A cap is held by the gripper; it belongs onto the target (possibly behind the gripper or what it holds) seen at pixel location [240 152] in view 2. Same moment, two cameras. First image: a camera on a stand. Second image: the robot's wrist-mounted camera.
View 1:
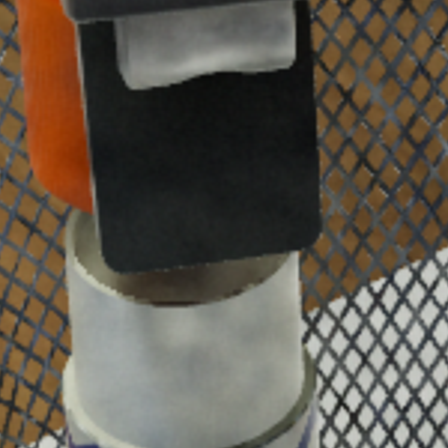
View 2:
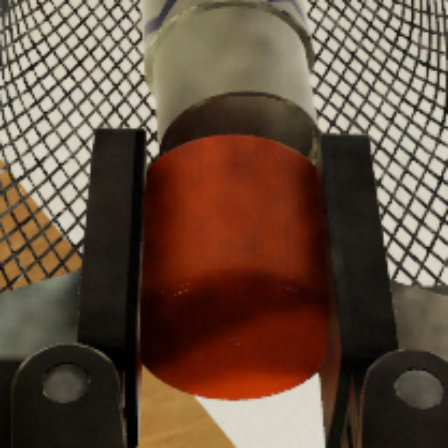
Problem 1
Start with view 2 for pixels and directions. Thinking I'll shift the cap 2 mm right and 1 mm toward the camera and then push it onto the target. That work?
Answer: Not yet. Swing the cap's rear end 3° right, pivoting on its leading end. Then make that move, and guide it straight on.
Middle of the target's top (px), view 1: [180, 233]
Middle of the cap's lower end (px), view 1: [164, 147]
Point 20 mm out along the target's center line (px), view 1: [171, 72]
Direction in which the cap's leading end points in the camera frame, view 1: [0.06, 0.80, 0.59]
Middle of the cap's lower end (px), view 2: [231, 204]
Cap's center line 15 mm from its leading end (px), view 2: [233, 285]
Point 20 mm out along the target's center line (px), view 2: [252, 255]
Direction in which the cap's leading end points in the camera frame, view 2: [0.01, -0.70, 0.71]
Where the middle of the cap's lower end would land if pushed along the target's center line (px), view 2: [226, 157]
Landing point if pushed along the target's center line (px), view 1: [168, 221]

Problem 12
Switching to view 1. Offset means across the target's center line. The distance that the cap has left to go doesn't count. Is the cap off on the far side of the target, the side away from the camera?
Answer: Yes
